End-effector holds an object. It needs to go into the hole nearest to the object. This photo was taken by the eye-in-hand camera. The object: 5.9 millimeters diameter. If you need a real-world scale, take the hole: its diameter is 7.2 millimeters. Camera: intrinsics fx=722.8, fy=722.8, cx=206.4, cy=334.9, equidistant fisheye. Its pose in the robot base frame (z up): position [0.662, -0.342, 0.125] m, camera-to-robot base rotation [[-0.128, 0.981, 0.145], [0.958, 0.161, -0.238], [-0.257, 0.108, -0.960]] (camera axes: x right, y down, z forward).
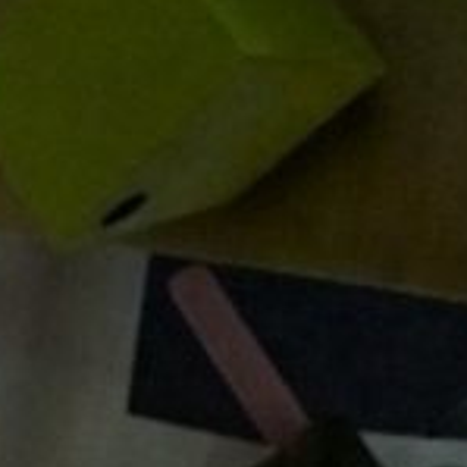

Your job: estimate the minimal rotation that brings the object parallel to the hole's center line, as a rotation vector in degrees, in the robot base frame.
[-1, 1, 0]
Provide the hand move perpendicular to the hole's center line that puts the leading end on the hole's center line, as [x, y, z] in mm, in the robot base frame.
[1.2, -1.3, 0.7]
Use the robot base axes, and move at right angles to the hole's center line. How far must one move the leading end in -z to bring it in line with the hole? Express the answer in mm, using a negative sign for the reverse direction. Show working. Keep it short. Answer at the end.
Move right ≈ -2.0 mm, along [-0.65, 0.71, -0.26]
Move away from the camera ≈ -0.2 mm, along [0.18, -0.19, -0.96]
z: -2.0 × -0.26 + -0.2 × -0.96 = 0.7 mm
Answer: -0.7
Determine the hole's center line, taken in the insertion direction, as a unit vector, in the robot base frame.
[-0.73, -0.68, 0.00]
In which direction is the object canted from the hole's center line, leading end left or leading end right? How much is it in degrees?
0 deg
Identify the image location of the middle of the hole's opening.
(124, 210)
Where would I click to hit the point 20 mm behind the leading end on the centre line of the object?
(265, 397)
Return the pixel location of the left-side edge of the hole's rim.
(101, 225)
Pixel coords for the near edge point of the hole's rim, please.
(119, 204)
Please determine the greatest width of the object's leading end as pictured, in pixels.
44 px
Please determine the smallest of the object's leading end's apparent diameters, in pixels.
7 px
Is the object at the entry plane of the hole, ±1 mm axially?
no
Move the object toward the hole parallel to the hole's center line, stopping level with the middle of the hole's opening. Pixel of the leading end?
(136, 202)
